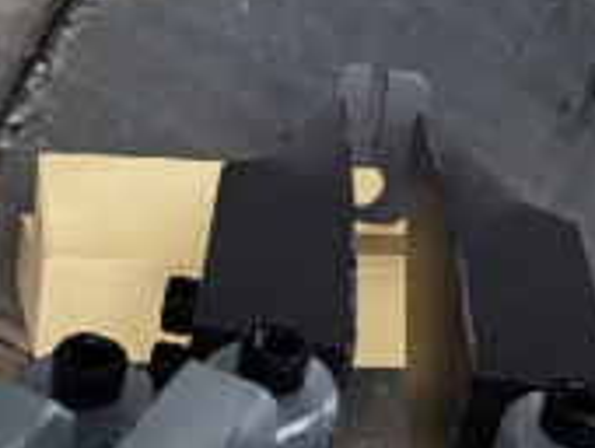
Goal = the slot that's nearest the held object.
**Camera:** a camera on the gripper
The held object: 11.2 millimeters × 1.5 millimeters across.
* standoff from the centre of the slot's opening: 3.0 mm
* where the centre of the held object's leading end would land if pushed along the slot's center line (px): [353, 242]
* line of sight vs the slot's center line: 62 degrees
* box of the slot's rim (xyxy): [297, 230, 426, 256]
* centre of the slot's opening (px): [361, 243]
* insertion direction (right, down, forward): [-0.14, 0.92, 0.36]

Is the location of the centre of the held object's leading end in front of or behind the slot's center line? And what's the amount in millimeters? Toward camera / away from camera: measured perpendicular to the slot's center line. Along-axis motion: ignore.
in front, 0.2 mm
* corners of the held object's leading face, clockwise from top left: [313, 211], [400, 225], [401, 229], [313, 215]
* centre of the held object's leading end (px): [357, 220]

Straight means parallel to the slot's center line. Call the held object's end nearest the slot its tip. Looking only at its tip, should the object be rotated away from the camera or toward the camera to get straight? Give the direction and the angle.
Away from the camera, 6°

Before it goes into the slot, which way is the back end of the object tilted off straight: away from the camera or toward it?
The back end is tilted 6° away from the camera.

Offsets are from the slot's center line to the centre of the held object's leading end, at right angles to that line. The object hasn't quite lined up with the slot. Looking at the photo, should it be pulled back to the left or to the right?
It should be pulled back to the right.

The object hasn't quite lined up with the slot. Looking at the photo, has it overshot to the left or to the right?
It has overshot to the left.
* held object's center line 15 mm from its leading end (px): [379, 102]

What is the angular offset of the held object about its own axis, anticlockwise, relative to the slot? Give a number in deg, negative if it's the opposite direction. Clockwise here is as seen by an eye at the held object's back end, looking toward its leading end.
-12

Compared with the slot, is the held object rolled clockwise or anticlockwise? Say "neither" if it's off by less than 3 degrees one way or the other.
clockwise
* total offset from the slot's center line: 1.0 mm
